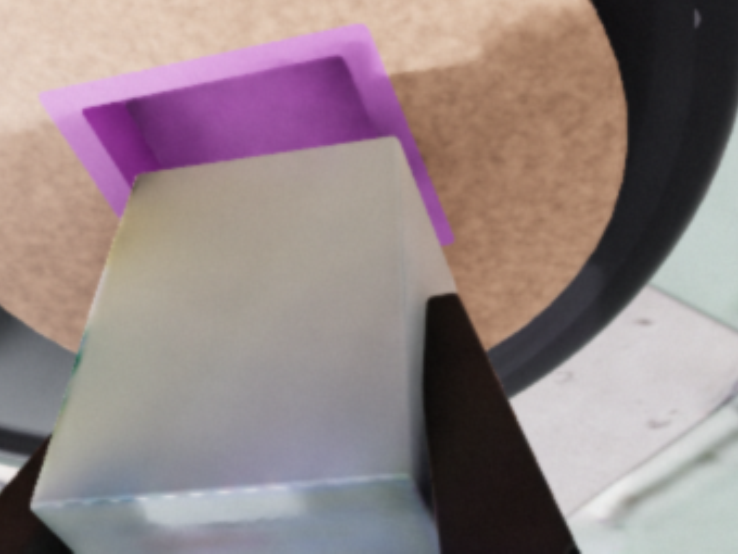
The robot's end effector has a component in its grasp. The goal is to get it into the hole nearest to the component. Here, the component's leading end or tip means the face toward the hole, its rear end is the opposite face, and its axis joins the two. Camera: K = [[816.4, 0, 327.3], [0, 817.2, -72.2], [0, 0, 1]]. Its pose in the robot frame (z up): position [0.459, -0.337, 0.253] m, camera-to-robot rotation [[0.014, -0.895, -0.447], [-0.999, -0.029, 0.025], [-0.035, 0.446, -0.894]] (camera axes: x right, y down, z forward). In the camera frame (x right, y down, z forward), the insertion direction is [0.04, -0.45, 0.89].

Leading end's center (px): (302, 232)
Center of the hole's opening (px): (254, 171)
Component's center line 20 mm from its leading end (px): (290, 364)
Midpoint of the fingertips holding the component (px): (308, 334)
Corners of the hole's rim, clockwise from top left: (81, 110), (345, 43), (416, 229), (178, 279)
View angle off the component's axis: 51 degrees
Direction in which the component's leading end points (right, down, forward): [0.05, -0.50, 0.87]
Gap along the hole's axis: 11.6 mm
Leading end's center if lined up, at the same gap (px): (245, 228)
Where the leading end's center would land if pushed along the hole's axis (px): (306, 175)

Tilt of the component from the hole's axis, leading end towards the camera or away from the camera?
Towards

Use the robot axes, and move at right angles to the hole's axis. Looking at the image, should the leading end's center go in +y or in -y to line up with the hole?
+y

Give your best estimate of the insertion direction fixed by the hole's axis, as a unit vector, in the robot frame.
[0.00, 0.00, -1.00]

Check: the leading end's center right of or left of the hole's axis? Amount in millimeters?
8.3 mm right

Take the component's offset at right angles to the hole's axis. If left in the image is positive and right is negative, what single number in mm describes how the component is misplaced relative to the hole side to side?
-8.3 mm

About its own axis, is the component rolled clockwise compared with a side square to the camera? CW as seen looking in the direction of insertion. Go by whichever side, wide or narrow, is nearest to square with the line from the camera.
No

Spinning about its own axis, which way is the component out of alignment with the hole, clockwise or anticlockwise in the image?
It's out clockwise.

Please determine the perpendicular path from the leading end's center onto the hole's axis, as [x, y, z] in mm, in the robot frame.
[0.4, 8.3, 0.0]
